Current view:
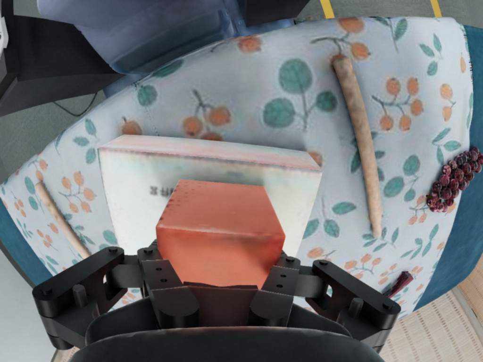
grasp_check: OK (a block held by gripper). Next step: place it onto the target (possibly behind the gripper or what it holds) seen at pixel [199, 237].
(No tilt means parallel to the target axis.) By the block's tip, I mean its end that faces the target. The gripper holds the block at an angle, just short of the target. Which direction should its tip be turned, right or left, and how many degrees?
Right, 4 degrees
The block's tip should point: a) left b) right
b
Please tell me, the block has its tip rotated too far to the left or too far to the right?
Too far to the left.
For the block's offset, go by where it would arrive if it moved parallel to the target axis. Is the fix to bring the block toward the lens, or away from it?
Away from the lens, 34 mm.
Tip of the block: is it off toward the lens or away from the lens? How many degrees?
Away from the lens, 5°
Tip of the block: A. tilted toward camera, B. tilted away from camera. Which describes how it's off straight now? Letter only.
B
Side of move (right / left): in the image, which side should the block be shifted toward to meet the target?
Left
